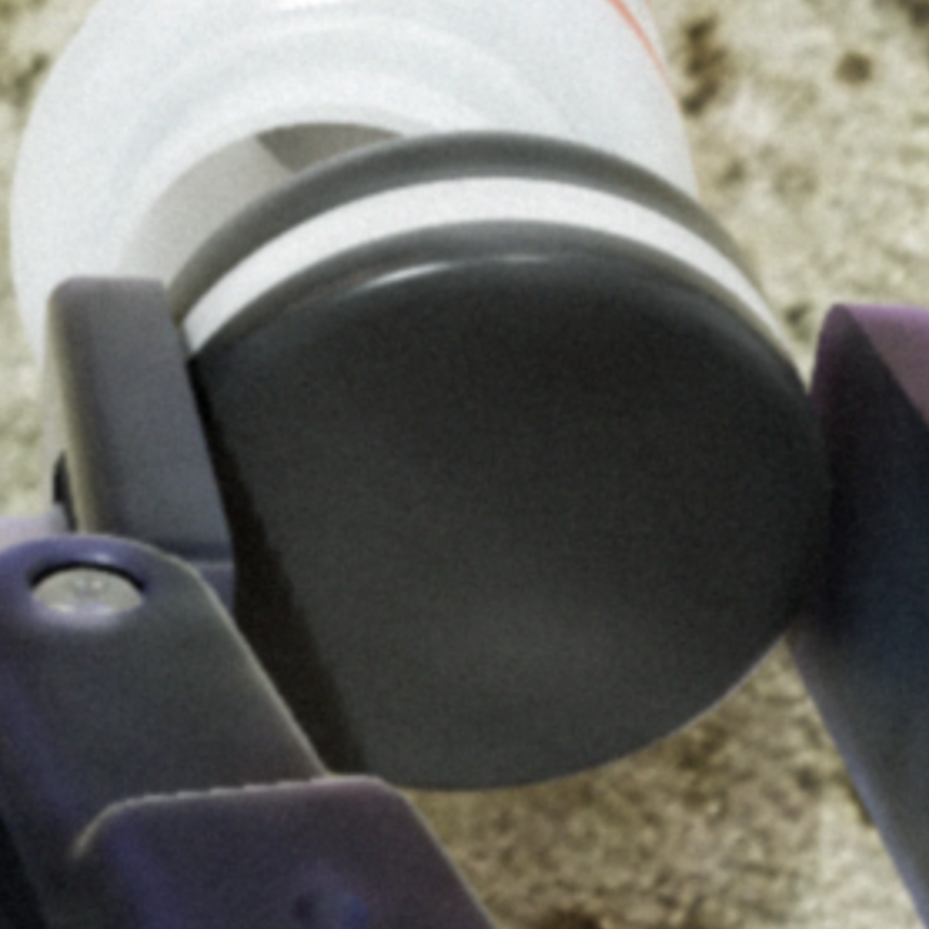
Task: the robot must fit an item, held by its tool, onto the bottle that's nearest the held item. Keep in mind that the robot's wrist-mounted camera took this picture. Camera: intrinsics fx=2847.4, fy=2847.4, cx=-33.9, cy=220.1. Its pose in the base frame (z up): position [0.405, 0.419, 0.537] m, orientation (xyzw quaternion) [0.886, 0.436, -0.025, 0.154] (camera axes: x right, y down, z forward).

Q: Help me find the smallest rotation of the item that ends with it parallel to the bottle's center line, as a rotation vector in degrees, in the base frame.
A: [-4, -20, 0]
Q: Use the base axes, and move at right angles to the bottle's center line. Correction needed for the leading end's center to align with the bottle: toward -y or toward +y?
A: -y
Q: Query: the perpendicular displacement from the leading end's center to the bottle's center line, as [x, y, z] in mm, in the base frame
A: [-5.7, -5.9, 0.0]
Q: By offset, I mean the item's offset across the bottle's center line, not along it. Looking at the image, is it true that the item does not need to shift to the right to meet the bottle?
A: Yes
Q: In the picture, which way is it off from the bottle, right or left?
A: right
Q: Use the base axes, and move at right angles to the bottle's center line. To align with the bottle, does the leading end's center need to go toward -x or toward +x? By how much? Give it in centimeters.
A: 0.6 cm -x
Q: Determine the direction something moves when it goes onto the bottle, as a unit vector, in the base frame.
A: [0.00, 0.00, -1.00]
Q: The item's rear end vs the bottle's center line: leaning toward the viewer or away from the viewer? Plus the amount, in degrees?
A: 17° away
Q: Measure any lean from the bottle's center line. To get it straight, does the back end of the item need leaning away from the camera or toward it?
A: Toward the camera
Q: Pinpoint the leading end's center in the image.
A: (451, 403)
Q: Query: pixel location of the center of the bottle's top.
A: (327, 340)
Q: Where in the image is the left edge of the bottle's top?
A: (85, 309)
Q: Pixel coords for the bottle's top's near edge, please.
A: (355, 103)
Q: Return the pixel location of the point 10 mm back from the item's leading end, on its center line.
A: (473, 504)
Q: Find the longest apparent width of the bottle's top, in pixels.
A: 489
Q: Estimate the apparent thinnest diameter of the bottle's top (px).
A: 456
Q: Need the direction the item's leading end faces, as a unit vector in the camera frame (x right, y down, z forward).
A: [0.01, -0.54, 0.84]
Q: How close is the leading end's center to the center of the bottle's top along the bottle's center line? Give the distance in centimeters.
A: 0.9 cm
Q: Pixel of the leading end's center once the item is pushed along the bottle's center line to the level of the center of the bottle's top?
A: (453, 358)
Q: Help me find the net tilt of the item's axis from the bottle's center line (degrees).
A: 20
